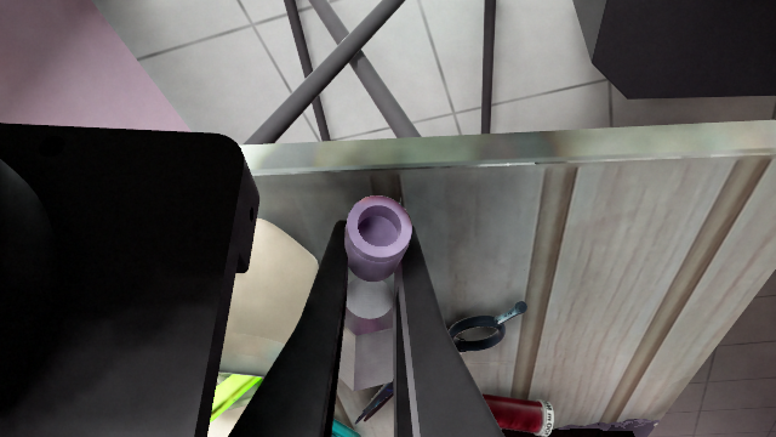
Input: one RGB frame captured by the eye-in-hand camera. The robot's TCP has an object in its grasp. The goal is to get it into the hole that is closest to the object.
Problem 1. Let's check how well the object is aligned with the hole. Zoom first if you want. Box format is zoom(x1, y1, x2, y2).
zoom(210, 30, 570, 390)
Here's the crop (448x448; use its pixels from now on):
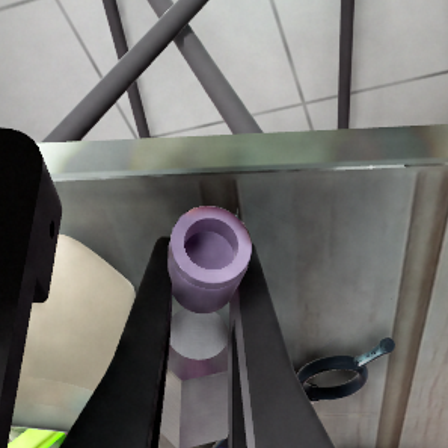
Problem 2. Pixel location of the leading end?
(201, 284)
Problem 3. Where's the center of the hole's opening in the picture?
(197, 331)
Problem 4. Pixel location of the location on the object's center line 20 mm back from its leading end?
(205, 269)
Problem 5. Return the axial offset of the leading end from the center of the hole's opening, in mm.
17.4
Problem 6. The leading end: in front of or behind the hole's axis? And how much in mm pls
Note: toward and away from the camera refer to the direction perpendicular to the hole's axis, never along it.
1.5 mm behind
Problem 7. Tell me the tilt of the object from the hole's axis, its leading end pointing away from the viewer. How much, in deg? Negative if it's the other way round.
26
